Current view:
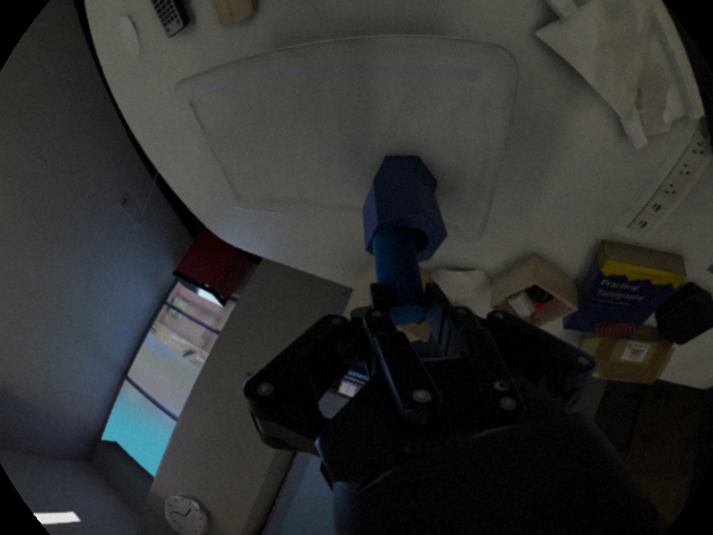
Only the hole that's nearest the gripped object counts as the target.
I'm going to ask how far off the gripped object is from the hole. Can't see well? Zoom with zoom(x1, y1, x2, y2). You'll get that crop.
zoom(320, 210, 460, 350)
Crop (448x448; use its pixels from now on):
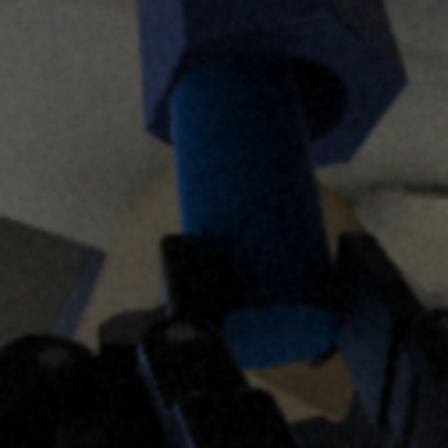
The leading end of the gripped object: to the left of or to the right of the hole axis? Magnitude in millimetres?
9.3 mm left
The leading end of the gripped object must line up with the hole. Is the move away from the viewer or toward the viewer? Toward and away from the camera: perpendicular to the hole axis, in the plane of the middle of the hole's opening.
Away
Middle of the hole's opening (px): (276, 108)
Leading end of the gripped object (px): (234, 98)
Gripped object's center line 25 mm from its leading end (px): (247, 190)
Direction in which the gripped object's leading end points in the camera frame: [-0.04, -0.82, 0.56]
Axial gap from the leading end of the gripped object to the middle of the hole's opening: 1.8 mm
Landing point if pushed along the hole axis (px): (233, 92)
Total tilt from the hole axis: 1.0 degrees
